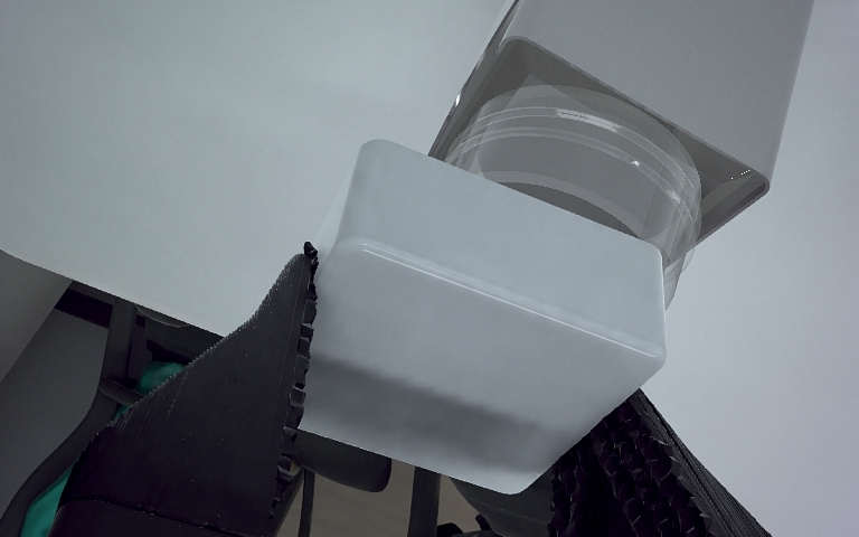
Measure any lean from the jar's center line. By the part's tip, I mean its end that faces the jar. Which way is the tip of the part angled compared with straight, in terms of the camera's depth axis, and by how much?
Away from the camera, 10.8°
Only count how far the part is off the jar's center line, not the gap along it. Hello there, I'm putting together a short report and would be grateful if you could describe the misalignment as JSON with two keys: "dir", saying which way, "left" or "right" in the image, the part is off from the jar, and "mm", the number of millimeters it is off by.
{"dir": "left", "mm": 14.1}
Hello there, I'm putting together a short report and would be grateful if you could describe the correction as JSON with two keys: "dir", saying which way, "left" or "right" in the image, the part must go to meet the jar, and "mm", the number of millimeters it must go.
{"dir": "right", "mm": 14.1}
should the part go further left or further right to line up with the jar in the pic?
further right
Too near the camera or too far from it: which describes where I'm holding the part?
Too far from it.
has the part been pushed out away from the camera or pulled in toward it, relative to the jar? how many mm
pushed out away from the camera, 2.5 mm
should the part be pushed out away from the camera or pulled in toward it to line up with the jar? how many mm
pulled in toward the camera, 2.5 mm
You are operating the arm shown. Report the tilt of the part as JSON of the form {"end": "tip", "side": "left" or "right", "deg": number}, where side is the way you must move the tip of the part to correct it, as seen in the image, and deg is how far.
{"end": "tip", "side": "right", "deg": 12.7}
